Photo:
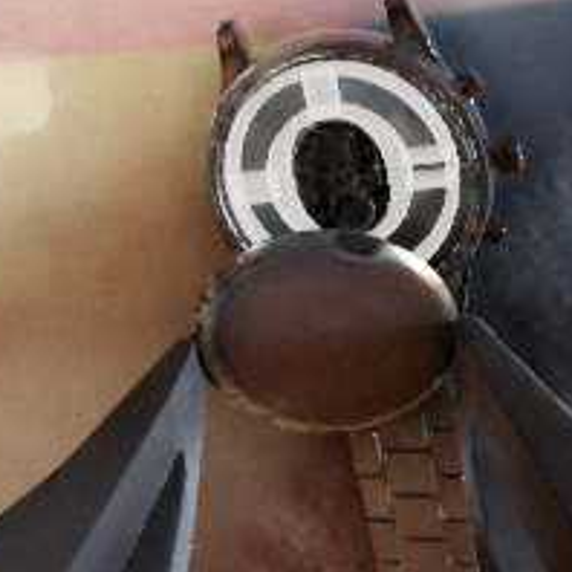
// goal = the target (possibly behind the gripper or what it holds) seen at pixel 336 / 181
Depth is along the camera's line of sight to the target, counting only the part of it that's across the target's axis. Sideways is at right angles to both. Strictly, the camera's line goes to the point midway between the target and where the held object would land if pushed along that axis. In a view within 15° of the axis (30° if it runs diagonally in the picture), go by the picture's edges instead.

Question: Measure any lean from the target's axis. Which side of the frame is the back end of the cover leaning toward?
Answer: Right
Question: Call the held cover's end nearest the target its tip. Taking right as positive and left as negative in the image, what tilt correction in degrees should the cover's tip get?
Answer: 16°
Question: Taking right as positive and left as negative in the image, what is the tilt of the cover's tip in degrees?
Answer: -16°
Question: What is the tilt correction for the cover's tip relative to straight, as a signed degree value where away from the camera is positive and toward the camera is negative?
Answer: +7°
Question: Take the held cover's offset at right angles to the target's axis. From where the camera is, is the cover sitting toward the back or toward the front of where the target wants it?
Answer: back
